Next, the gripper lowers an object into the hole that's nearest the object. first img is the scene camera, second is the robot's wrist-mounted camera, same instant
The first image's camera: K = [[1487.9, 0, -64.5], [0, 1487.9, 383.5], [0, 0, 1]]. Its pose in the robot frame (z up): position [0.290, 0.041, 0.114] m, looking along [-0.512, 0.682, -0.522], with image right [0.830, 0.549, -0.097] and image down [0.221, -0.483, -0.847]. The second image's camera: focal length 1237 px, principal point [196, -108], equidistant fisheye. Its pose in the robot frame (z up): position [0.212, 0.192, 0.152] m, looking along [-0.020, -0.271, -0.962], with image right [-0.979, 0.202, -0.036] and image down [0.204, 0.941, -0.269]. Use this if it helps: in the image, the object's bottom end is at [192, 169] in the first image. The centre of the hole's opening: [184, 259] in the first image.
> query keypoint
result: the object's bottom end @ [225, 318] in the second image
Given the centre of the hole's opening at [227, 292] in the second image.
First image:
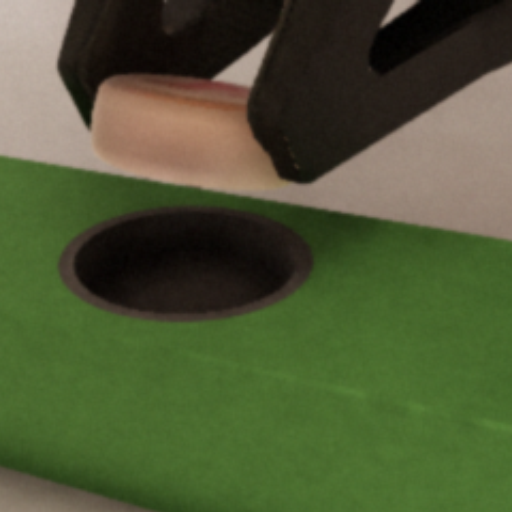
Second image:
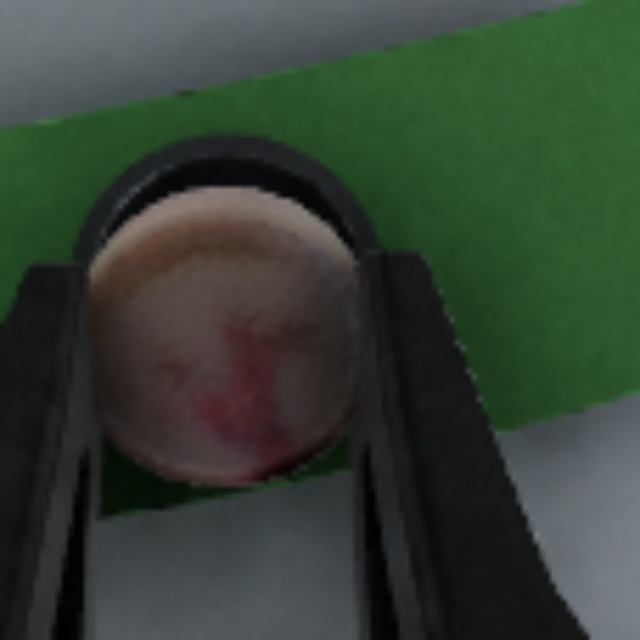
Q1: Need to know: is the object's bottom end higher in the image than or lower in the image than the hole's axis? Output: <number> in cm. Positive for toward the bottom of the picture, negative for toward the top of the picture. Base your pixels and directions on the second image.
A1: 0.19

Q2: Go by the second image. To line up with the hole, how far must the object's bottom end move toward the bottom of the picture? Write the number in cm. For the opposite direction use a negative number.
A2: -0.19

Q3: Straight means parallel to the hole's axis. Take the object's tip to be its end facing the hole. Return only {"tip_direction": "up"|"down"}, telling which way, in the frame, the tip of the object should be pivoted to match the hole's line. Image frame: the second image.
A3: {"tip_direction": "down"}

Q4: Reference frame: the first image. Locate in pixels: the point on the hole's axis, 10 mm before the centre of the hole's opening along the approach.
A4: [183, 188]

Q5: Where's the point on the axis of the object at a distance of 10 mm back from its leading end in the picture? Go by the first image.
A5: [205, 89]

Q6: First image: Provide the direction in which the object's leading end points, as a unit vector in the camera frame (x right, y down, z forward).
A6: [-0.11, 0.94, 0.33]

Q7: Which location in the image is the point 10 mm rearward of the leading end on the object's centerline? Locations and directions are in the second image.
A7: [225, 361]

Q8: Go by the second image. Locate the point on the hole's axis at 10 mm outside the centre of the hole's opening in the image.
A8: [226, 297]

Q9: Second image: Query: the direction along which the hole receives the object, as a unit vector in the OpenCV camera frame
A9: [0.04, 0.27, 0.96]

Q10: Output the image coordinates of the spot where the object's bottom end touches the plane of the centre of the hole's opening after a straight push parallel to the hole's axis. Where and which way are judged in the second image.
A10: [227, 310]

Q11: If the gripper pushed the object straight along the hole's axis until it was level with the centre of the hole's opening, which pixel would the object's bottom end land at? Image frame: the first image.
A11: [192, 254]
